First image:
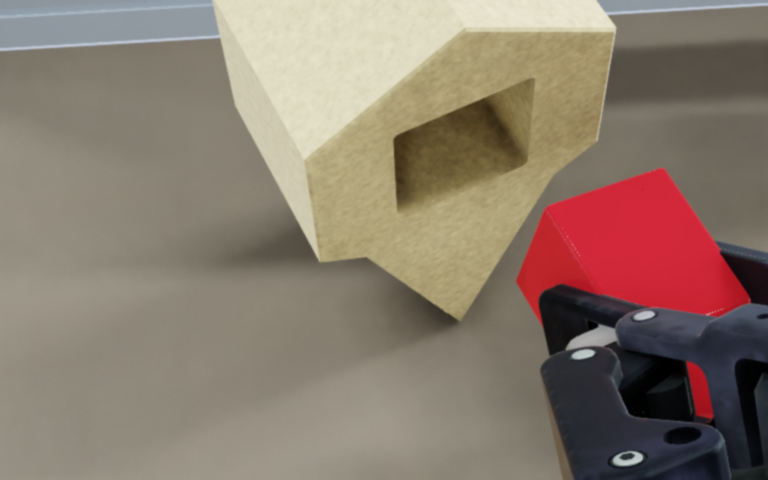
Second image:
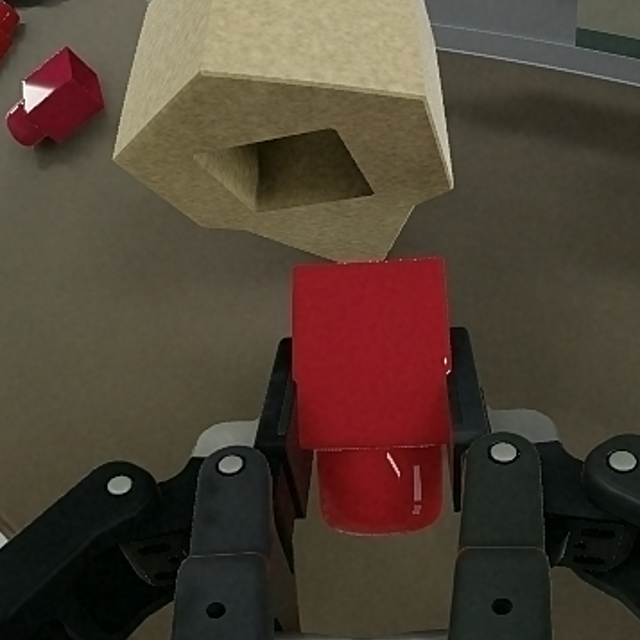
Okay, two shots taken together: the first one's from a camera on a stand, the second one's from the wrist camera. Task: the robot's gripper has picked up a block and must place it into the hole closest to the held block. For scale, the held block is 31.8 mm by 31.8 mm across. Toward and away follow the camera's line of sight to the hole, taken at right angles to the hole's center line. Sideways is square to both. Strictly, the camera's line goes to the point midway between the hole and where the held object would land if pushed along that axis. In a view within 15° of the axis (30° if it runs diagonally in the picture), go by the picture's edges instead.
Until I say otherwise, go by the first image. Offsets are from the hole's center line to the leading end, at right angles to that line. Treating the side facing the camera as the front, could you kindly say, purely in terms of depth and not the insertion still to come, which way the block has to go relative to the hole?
Toward the front
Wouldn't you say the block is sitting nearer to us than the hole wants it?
No
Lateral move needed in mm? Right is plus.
-15 mm
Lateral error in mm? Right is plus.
15 mm
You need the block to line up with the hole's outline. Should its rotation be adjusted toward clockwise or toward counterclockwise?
It should be adjusted toward counterclockwise.
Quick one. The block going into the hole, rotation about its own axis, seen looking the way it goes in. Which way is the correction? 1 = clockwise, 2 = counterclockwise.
2
